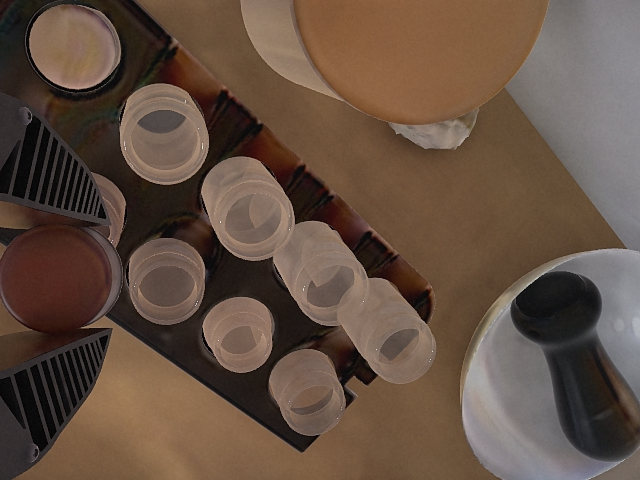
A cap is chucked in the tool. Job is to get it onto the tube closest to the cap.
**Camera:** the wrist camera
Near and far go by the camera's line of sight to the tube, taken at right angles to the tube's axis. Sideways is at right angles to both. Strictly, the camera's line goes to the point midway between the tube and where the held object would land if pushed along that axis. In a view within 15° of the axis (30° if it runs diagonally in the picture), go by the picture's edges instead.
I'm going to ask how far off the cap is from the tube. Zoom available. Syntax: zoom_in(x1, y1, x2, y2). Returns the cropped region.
zoom_in(0, 190, 220, 410)
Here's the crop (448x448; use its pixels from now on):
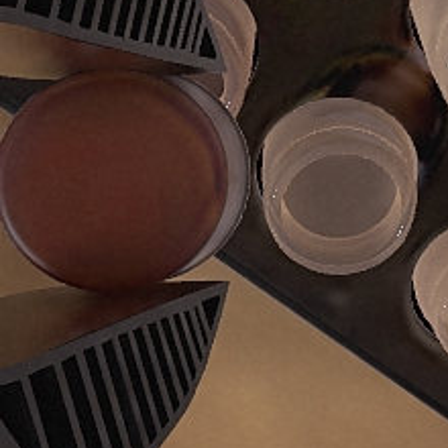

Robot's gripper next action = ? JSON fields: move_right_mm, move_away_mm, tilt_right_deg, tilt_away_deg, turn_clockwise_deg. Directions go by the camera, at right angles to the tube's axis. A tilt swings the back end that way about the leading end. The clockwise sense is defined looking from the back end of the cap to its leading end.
{"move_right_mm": -1.5, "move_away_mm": -2.8, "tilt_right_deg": 13, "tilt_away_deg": 16, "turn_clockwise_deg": 0}
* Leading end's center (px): (139, 174)
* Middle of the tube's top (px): (155, 90)
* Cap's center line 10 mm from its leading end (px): (120, 178)
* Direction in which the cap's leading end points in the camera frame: [-0.14, 0.01, 0.99]
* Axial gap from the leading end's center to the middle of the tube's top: 30.1 mm
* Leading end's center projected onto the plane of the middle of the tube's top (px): (160, 108)
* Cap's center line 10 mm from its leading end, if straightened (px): (130, 201)
